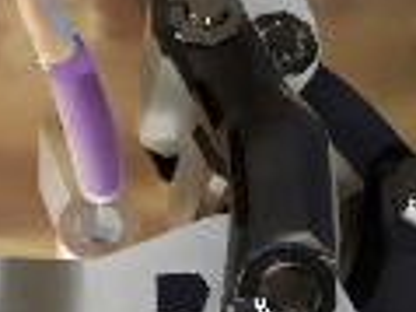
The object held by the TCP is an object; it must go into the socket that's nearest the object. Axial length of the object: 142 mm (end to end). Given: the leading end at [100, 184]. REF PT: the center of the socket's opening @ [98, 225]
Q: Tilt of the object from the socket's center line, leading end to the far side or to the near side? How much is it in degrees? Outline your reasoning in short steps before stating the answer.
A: Leading end at [100, 184]
50 mm back along its center line: [81, 84]
If it were straight, that would be at [112, 78]
The difference has a component of 7.9 px to the near side
At about 3.52 px/mm, that's 7.9 / 3.52 = 2.2 mm
Its back end leans asin(2.2 / 50) = 3° that way, so its leading end points to the far side
So: far side, 3°
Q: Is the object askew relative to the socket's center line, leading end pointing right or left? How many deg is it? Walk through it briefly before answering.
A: Leading end at [100, 184]
50 mm back along its center line: [81, 84]
If it were straight, that would be at [112, 78]
The difference has a component of 30.2 px left
At about 4.4 px/mm, that's 30.2 / 4.4 = 6.9 mm
Its back end leans asin(6.9 / 50) = 8° that way, so its leading end points right
So: right, 8°
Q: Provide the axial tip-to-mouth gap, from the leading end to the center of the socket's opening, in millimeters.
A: 21.5 mm
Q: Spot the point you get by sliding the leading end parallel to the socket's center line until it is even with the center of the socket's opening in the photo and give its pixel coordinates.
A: [96, 218]
